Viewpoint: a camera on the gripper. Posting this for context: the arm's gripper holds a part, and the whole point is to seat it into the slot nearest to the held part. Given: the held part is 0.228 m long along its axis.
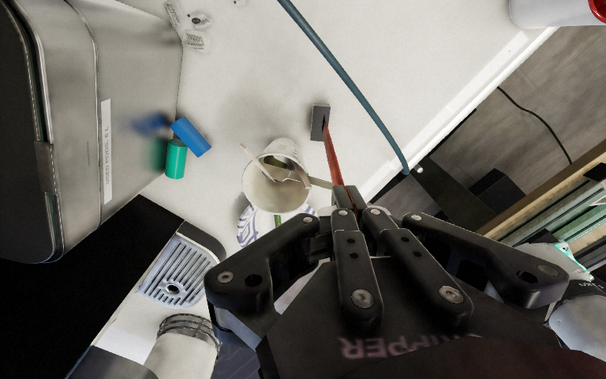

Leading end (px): [324, 129]
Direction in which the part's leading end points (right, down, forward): [0.01, -0.46, 0.89]
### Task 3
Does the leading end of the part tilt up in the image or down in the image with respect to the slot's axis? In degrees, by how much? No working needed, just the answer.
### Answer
0°
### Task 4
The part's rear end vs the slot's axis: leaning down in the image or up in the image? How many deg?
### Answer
0°
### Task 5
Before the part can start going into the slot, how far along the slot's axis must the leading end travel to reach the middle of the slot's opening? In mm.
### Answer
Hard to tell from nearly end-on: about 0 to 34 mm. A look from the side would settle it.
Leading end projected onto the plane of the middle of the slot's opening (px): [323, 125]
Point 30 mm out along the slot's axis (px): [324, 129]
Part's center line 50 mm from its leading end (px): [326, 139]
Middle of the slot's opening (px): [323, 124]
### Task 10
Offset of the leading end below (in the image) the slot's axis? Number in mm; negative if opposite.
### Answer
1.6
